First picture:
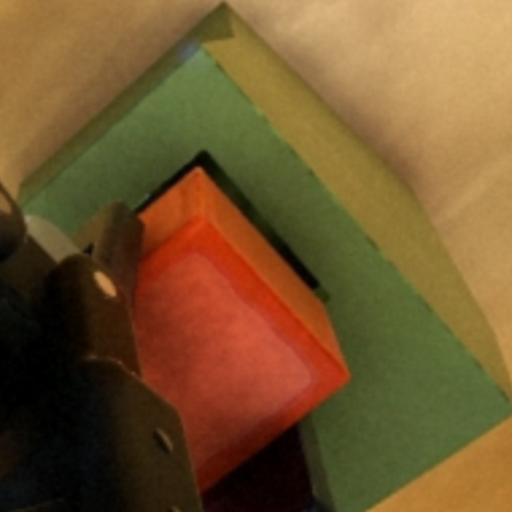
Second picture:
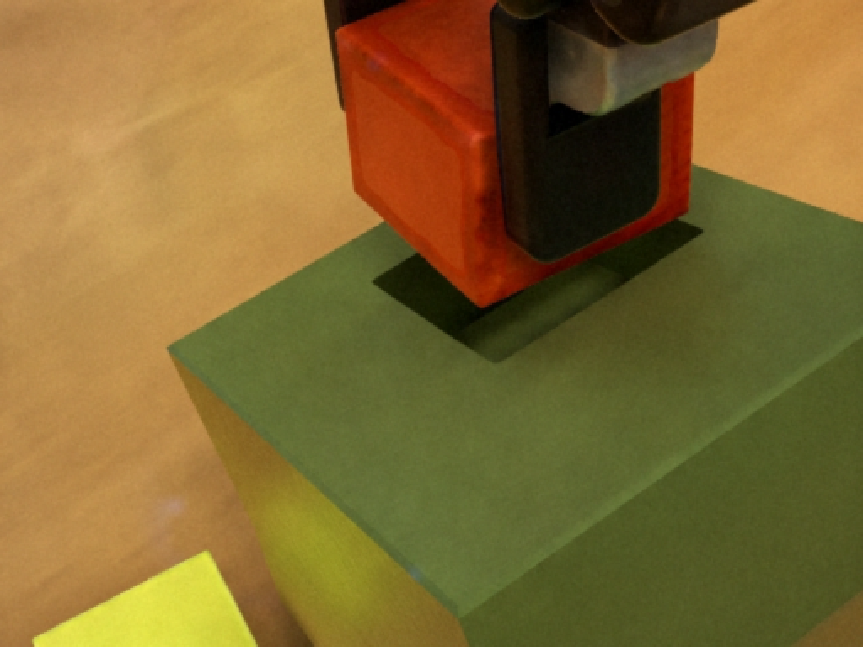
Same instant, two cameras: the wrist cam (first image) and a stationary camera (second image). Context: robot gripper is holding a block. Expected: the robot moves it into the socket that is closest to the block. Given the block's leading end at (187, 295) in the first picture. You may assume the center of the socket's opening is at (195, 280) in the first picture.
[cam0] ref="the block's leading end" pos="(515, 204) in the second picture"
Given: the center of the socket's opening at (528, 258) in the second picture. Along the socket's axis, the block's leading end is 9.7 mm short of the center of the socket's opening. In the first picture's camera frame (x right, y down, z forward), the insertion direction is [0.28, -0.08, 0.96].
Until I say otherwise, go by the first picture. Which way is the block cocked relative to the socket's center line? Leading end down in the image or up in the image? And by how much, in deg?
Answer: 5° up

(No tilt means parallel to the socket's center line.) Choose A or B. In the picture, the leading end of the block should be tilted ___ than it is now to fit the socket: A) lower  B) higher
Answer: A

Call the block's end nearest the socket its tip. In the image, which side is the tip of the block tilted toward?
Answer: Left

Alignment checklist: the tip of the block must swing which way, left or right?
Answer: right
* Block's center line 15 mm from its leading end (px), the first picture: (188, 329)
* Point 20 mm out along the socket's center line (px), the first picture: (171, 313)
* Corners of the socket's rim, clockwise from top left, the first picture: (68, 263), (203, 147), (333, 299), (186, 409)
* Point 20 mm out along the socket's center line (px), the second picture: (493, 145)
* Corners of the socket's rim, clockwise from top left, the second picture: (365, 283), (555, 170), (707, 230), (496, 365)
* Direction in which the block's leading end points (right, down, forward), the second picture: [0.07, 0.77, 0.63]
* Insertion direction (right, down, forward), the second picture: [0.30, 0.81, 0.51]
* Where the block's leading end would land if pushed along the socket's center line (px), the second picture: (532, 257)
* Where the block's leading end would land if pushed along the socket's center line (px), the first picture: (197, 280)
